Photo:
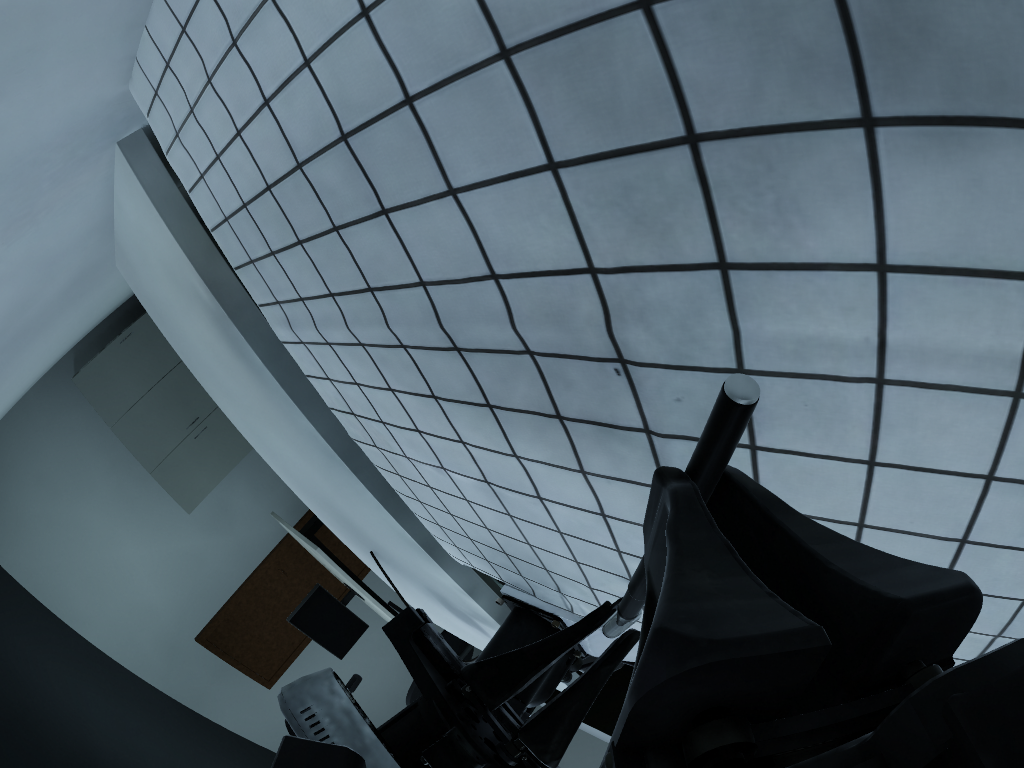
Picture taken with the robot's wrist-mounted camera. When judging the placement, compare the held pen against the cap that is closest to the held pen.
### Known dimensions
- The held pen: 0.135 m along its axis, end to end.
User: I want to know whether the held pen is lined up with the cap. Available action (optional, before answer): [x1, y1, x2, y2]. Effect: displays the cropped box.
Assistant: [570, 580, 670, 680]
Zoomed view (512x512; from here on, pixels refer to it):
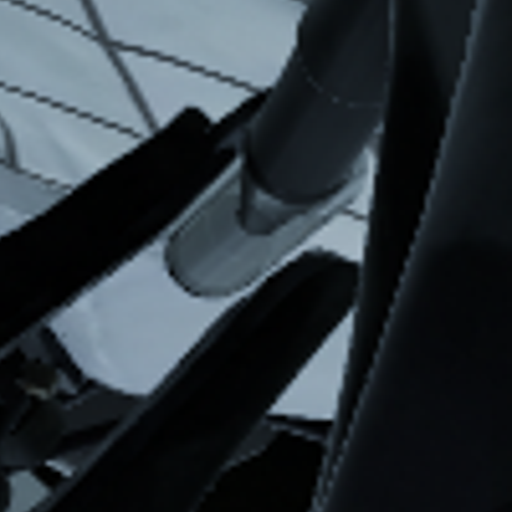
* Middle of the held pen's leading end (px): (258, 217)
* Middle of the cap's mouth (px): (311, 162)
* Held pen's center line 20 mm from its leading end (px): (311, 130)
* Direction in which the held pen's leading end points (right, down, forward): [-0.01, 0.71, 0.70]
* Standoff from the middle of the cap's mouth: 4.3 mm
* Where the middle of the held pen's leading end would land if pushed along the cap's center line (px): (247, 228)
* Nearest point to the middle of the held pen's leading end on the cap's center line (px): (323, 150)
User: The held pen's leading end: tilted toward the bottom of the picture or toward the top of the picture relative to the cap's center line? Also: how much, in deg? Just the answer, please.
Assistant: 7.4° down
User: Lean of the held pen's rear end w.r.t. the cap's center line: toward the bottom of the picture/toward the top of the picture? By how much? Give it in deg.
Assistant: 7.4° up
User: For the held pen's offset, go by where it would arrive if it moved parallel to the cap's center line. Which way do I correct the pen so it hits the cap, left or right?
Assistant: right
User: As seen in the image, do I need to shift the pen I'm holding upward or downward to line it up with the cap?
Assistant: upward
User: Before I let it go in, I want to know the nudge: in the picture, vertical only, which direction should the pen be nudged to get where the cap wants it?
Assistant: Up
